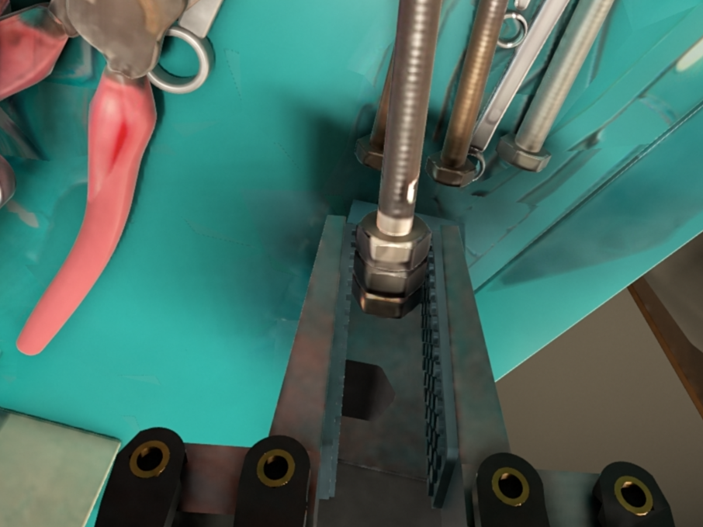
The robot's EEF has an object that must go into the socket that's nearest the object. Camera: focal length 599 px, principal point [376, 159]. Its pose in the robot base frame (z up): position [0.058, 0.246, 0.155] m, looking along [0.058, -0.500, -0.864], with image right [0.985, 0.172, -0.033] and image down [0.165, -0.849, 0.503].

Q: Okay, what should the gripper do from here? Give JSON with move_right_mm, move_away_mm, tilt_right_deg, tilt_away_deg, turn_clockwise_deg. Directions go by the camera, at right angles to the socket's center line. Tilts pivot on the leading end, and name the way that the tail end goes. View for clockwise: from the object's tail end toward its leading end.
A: {"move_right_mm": -1.4, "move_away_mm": -10.6, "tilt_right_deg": 6, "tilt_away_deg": -3, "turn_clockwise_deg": 0}

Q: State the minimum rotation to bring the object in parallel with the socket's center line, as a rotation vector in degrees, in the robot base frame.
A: [4, 0, -5]

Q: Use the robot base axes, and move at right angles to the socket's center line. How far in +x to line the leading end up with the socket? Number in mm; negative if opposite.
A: -2.9

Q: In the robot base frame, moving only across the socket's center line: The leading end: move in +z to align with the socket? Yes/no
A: Yes
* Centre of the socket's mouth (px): [358, 388]
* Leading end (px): [385, 298]
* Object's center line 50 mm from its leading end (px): [406, 125]
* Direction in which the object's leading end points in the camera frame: [-0.09, 0.89, 0.44]
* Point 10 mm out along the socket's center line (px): [364, 363]
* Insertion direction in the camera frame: [-0.17, 0.85, 0.50]
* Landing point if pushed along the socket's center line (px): [370, 360]
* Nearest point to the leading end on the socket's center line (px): [373, 325]
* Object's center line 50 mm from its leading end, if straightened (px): [426, 134]
